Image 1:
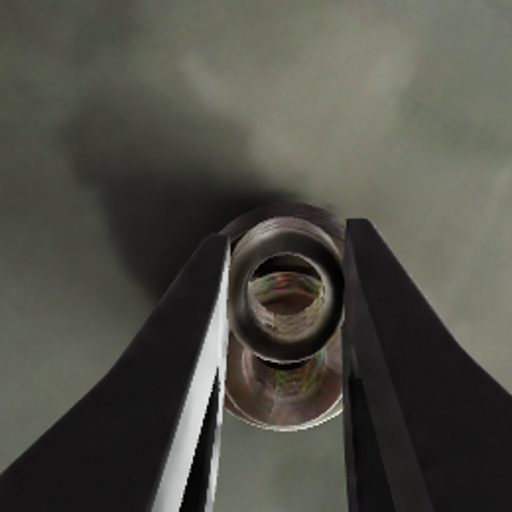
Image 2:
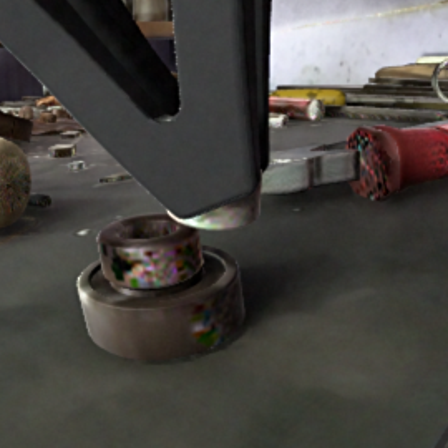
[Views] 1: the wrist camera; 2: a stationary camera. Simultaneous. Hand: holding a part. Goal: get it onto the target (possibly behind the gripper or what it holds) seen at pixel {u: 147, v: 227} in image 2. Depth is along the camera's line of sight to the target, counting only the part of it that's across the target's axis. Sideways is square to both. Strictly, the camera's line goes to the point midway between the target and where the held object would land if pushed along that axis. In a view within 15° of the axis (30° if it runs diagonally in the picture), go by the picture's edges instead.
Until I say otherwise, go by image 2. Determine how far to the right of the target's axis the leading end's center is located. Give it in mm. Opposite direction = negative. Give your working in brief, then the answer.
Leading end at (213, 215), target at (147, 227)
Gap along the axis ≈ 2.5 mm
Pushed straight on, it lands at (214, 229)
Its miss has a component of 66.6 px to the right
Scale that way ≈ 5.59 px/mm
Offset = 66.6 / 5.59 = 11.9 mm
=> 11.9
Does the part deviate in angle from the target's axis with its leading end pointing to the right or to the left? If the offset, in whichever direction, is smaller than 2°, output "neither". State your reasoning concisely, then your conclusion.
Leading end at (213, 215)
10 mm back along its center line: (216, 158)
If it were straight, that would be at (208, 157)
The difference has a component of 7.6 px to the right
At about 5.89 px/mm, that's 7.6 / 5.89 = 1.3 mm
Its tail end leans asin(1.3 / 10) = 7° that way, so its leading end points to the left
=> Left
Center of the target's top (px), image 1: (286, 362)
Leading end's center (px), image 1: (286, 276)
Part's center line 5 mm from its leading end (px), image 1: (286, 287)
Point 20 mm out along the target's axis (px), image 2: (135, 114)
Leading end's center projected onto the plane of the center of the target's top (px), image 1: (286, 268)
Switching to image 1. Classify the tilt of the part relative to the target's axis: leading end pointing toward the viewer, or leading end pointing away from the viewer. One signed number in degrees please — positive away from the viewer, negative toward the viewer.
8
